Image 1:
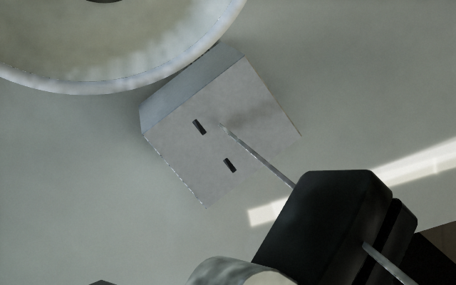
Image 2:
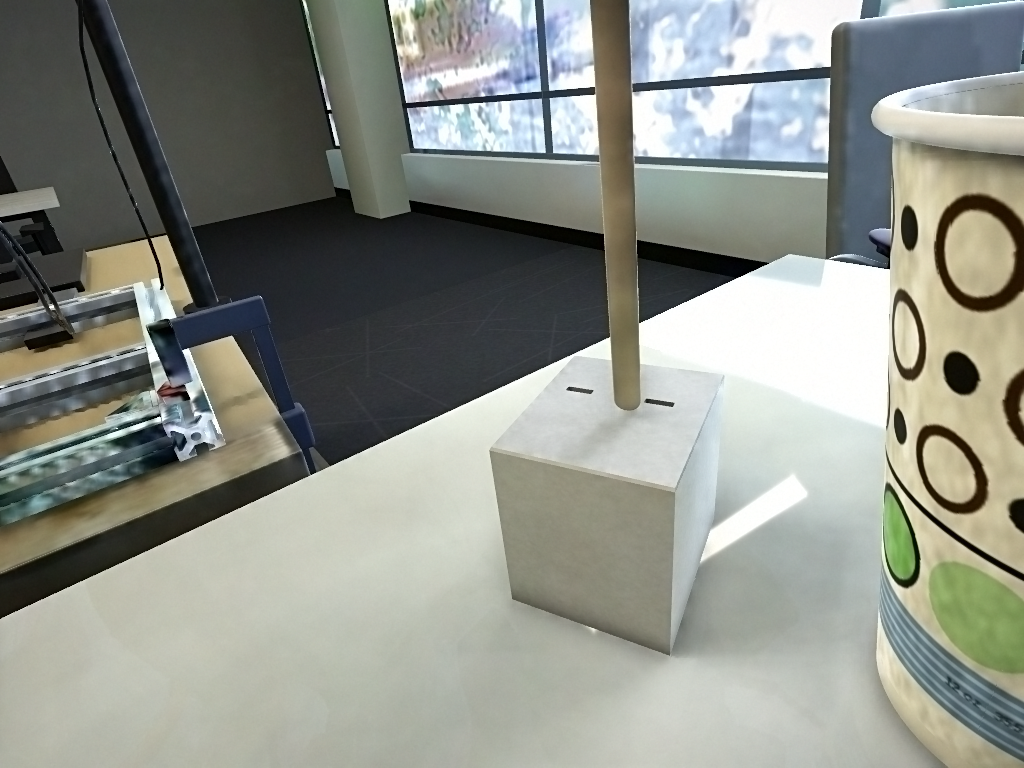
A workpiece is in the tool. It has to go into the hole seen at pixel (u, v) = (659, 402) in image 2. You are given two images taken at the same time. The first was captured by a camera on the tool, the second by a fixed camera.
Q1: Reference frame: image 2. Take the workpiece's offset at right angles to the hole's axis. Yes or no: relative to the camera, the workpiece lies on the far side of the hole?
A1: No
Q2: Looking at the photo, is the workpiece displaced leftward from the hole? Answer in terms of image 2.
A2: Yes
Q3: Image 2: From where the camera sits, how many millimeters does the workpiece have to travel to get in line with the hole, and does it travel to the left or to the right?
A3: 7.5 mm, to the right
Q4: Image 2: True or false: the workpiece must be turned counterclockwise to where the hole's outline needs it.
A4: False
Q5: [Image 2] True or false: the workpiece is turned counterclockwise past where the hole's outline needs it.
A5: True
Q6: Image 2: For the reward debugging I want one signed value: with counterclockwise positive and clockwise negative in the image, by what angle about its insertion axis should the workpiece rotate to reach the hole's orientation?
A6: -9.6°
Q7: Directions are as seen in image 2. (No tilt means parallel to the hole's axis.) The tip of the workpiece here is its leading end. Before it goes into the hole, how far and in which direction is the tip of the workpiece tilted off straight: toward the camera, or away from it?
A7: 4.8° away from the camera
